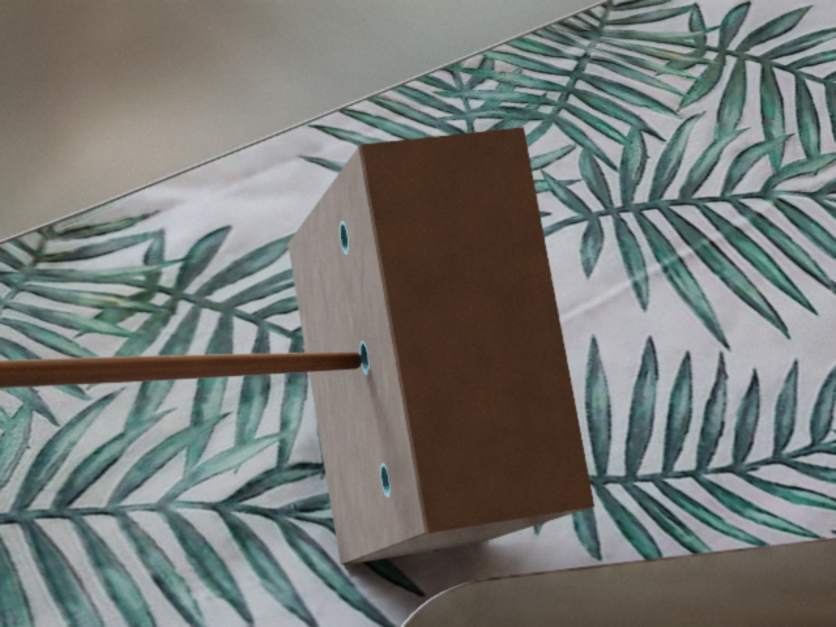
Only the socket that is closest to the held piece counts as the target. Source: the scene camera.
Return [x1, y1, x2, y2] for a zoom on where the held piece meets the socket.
[270, 300, 410, 440]
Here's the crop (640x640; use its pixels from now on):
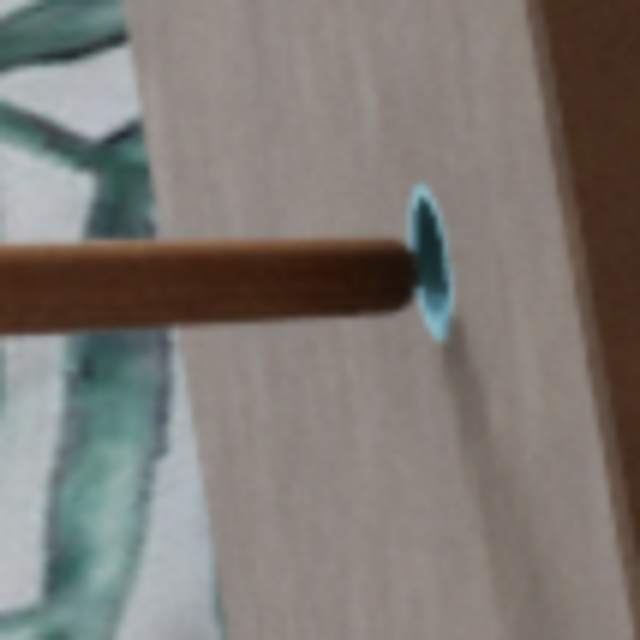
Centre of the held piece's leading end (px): [410, 274]
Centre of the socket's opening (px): [430, 262]
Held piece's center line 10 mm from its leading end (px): [217, 282]
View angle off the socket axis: 77 deg
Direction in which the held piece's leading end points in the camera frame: [0.89, -0.02, 0.46]
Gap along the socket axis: 1 mm
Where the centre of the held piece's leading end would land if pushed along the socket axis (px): [432, 271]
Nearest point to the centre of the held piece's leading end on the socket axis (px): [408, 265]

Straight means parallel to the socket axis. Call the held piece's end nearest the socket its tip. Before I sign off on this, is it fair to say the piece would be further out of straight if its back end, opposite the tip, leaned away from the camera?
No

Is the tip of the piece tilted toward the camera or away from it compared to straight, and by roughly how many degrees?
Away from the camera, 13°

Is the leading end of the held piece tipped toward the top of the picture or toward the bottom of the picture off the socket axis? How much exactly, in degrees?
5 deg down

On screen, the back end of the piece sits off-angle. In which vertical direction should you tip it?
Down
